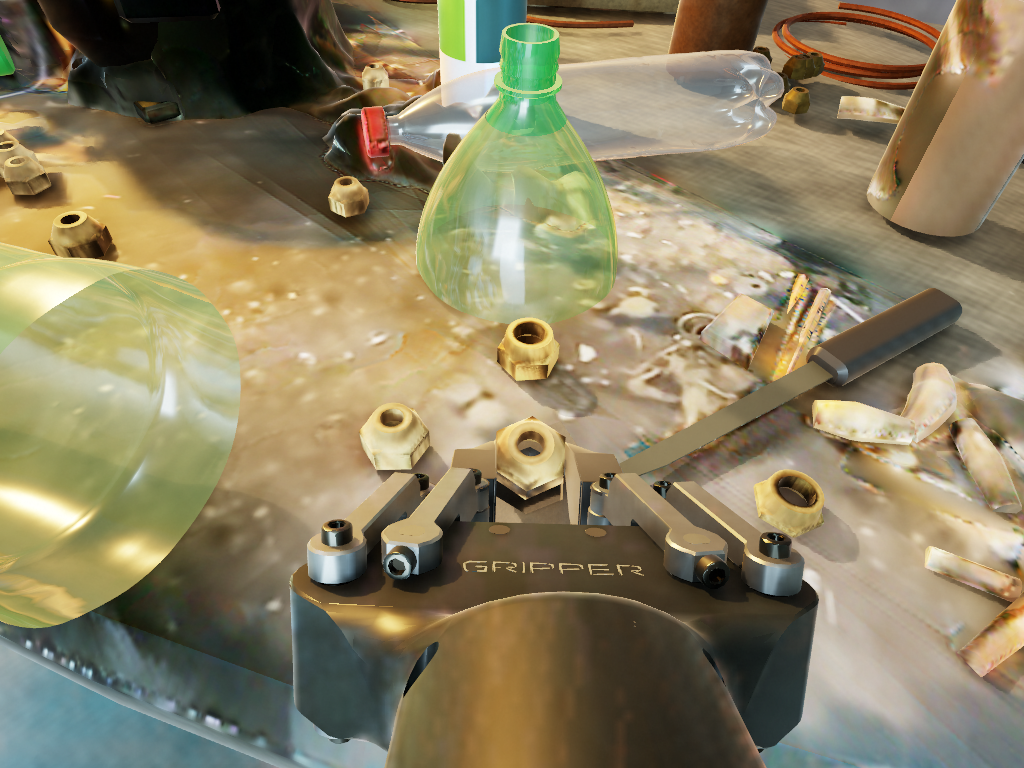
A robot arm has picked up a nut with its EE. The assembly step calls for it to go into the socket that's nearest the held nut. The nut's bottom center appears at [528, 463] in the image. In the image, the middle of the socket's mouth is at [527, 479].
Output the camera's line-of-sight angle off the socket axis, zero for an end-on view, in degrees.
35.2°

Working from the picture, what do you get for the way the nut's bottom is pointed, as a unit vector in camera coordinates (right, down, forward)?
[-0.03, 0.46, 0.89]

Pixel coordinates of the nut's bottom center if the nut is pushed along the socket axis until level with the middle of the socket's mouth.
[527, 472]

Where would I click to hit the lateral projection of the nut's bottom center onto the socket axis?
[528, 469]

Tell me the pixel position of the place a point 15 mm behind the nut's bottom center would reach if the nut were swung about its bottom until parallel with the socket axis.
[530, 436]

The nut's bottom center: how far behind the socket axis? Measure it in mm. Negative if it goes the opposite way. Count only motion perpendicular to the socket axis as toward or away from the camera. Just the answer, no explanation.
2.9

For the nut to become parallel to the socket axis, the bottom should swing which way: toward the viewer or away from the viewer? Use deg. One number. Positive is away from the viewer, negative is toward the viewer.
-15.7
